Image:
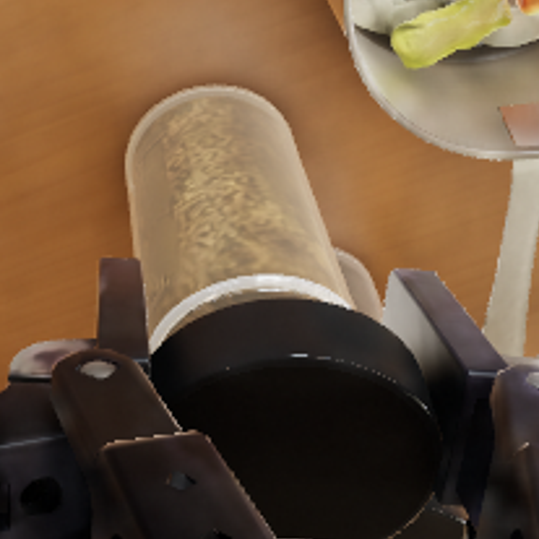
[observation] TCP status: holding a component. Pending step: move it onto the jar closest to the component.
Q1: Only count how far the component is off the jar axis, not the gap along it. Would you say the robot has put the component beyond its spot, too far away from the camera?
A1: No

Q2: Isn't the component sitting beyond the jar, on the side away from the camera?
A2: No

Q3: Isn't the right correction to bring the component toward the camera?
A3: No

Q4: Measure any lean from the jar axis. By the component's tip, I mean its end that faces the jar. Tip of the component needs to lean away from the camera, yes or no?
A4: No

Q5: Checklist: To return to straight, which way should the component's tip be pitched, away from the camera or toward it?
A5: The tip should be pitched 2° toward the camera.

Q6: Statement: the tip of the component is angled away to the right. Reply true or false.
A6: true

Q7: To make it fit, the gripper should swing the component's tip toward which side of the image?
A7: Left

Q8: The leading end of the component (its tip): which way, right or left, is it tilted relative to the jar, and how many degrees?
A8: Right, 4°
